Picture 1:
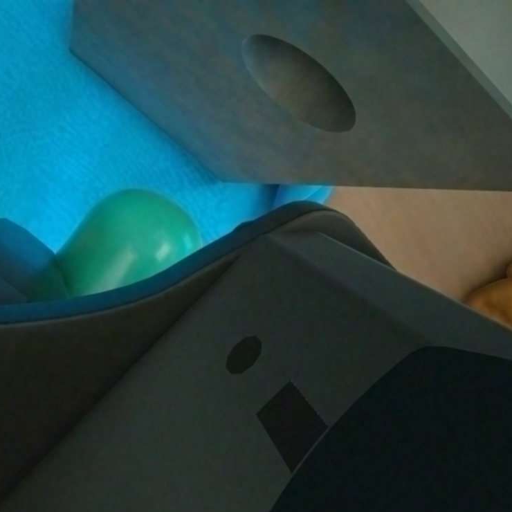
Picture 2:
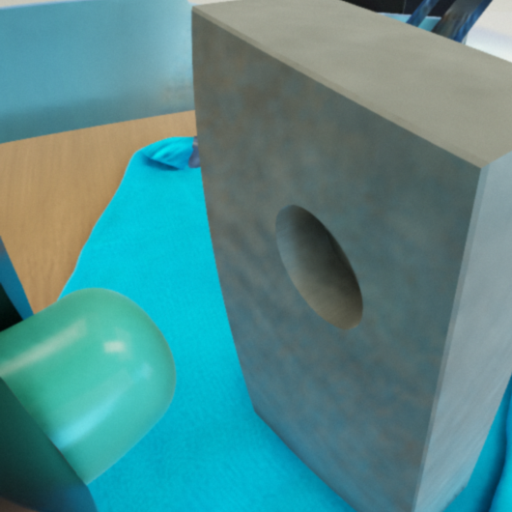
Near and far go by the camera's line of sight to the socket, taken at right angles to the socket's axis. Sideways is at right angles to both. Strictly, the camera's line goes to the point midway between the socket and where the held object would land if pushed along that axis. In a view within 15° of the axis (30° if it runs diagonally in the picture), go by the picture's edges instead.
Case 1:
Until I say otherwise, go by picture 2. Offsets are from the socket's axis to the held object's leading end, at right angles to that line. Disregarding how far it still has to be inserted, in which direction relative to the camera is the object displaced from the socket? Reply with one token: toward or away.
away
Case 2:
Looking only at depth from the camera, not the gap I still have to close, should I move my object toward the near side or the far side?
Toward the near side.
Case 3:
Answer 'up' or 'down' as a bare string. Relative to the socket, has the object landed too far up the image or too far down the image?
up
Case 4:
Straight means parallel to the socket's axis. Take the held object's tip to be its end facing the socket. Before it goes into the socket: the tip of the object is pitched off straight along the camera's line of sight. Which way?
Toward the lens
